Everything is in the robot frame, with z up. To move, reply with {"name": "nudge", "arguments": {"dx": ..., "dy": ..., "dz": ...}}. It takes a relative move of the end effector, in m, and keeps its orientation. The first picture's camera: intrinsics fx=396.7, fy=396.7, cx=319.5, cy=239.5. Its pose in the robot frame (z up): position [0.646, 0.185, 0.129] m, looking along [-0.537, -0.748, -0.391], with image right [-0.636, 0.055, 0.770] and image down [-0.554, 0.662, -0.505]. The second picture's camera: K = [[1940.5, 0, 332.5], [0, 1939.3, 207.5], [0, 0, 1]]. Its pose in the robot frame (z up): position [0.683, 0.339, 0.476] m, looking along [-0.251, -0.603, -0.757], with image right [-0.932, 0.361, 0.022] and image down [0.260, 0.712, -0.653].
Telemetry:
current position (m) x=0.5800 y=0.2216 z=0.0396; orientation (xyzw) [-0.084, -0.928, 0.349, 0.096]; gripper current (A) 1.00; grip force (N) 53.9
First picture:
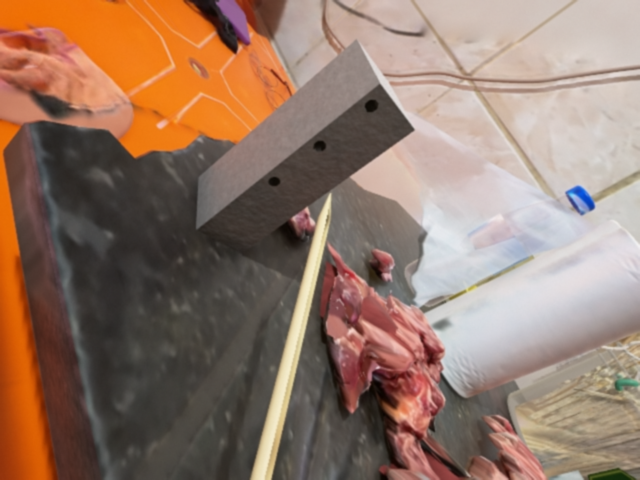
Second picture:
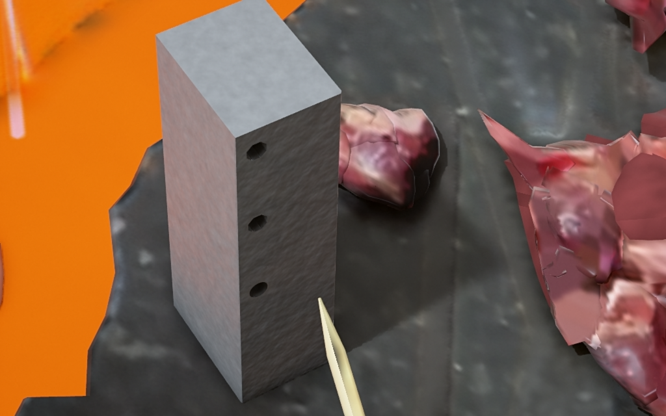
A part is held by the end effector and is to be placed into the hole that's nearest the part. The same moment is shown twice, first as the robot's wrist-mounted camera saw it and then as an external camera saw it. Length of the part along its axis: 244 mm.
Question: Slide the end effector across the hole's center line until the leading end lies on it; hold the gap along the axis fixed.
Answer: {"name": "nudge", "arguments": {"dx": 0.0020, "dy": 0.0004, "dz": 0.0020}}
